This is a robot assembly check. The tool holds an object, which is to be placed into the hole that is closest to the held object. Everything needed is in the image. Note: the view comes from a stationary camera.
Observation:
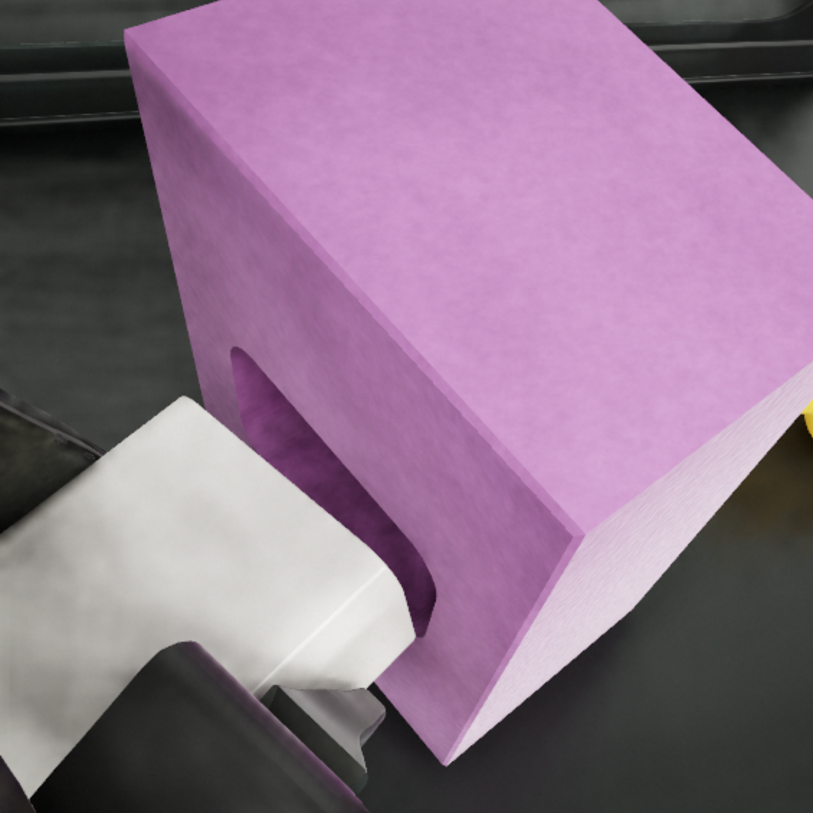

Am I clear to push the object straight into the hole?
No. Swing the object's back end 8.4° up in the image and 2.0° toward the camera, pivoting on its leading end. Turn it 9.5° clockwise, as seen from its back end. Move the object 0.6 mm toward the camera. Then slide it straight in.
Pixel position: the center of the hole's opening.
(330, 499)
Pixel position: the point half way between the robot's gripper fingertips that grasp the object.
(192, 623)
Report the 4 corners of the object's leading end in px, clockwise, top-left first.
(170, 379), (400, 572), (420, 650), (226, 482)
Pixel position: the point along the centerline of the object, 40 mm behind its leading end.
(69, 719)
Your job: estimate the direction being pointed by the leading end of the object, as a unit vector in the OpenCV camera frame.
[0.65, -0.66, 0.38]
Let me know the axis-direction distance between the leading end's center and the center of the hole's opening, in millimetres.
5.3 mm
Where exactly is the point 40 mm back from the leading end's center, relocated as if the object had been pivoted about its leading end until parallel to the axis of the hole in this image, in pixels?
(38, 686)
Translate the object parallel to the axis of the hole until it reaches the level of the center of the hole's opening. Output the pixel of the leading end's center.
(330, 502)
